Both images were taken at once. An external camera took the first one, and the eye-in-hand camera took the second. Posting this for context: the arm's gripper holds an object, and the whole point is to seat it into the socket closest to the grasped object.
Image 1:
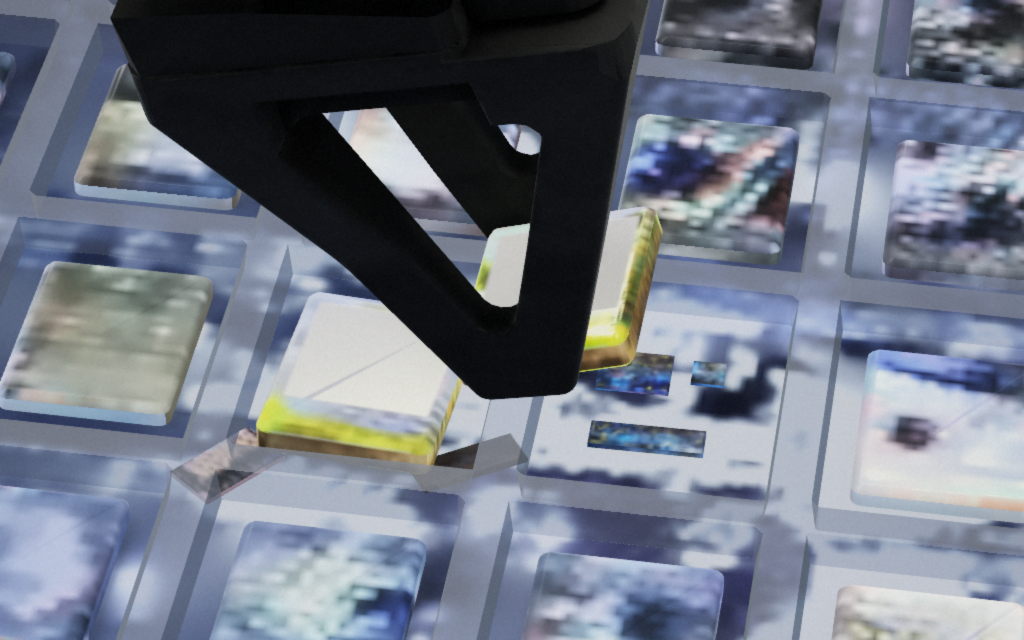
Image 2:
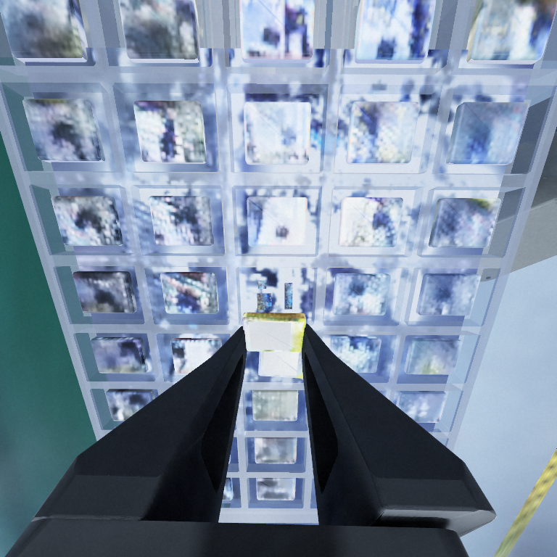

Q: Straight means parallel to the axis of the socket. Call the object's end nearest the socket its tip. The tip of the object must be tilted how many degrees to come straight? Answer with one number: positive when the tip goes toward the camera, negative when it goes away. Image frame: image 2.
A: -18°
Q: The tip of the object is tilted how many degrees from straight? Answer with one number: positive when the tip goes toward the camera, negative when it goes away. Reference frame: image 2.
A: +18°
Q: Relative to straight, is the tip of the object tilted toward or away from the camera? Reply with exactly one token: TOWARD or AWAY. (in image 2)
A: TOWARD
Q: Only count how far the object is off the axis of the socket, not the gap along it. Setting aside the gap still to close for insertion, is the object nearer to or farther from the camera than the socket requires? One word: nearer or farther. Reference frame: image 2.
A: farther
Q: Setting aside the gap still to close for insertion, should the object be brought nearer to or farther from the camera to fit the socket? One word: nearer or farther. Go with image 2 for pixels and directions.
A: nearer
